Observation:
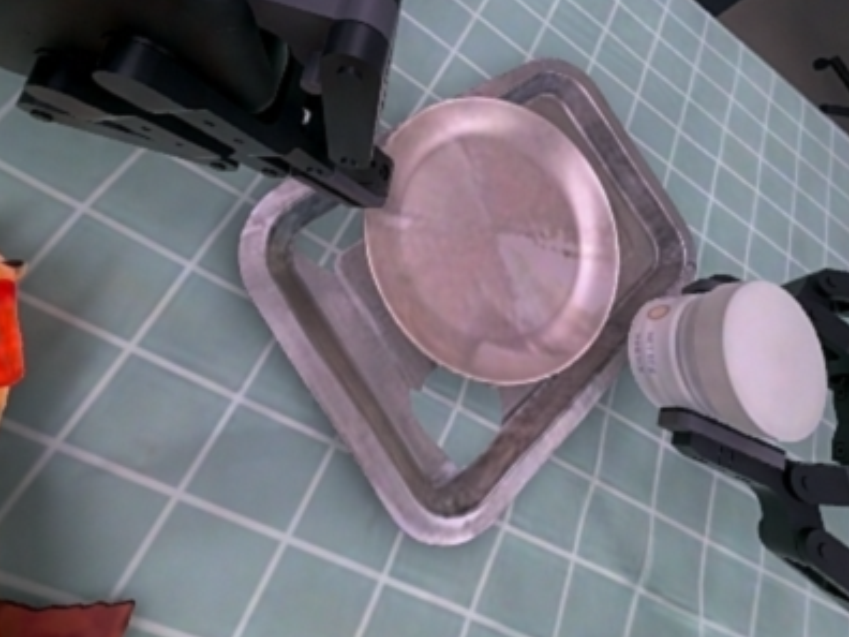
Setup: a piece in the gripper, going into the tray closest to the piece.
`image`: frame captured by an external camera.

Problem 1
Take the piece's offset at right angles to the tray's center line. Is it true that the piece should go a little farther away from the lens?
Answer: Yes
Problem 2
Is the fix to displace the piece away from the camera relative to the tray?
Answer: Yes
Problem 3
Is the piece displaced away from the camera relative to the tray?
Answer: No
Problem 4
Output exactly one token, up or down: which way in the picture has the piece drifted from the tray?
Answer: up
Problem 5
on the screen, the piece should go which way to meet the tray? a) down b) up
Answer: a
